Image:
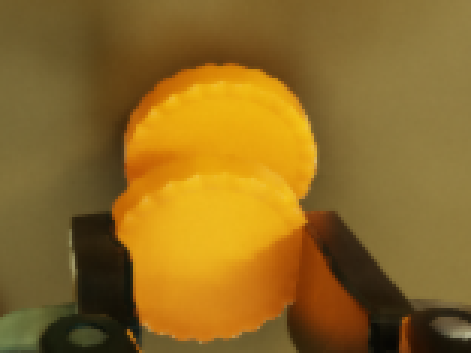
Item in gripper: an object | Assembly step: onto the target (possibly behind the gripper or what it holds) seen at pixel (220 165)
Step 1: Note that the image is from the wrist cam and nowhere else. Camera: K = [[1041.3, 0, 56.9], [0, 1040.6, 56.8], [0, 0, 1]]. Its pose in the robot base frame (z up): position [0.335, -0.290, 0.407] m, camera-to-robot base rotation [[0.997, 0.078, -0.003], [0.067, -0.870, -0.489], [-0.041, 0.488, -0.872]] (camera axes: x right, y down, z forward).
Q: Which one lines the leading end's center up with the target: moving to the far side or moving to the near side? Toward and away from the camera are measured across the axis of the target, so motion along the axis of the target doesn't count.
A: near side
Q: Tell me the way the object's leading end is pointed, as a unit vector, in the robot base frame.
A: [-0.07, -0.05, -1.00]
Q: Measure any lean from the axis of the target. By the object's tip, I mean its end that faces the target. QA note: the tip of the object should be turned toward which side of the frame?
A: Right
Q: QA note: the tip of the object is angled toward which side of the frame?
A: Left
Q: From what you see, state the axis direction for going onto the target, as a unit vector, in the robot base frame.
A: [0.00, 0.00, -1.00]
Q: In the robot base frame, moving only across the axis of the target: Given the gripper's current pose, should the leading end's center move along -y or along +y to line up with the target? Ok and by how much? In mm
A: 5.1 mm +y
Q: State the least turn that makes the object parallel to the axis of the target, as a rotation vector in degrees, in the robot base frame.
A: [3, -4, 0]
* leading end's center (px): (203,236)
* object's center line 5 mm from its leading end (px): (208,256)
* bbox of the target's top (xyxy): [126, 83, 317, 240]
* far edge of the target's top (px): (230,240)
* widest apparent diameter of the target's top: 192 px
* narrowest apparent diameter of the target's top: 156 px
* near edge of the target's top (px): (208,84)
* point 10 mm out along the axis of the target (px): (226,202)
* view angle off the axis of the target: 36°
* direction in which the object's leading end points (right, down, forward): [-0.03, -0.45, 0.89]
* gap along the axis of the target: 12.8 mm
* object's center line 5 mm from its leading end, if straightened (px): (205,257)
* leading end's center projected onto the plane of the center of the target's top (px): (196,188)
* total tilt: 5°
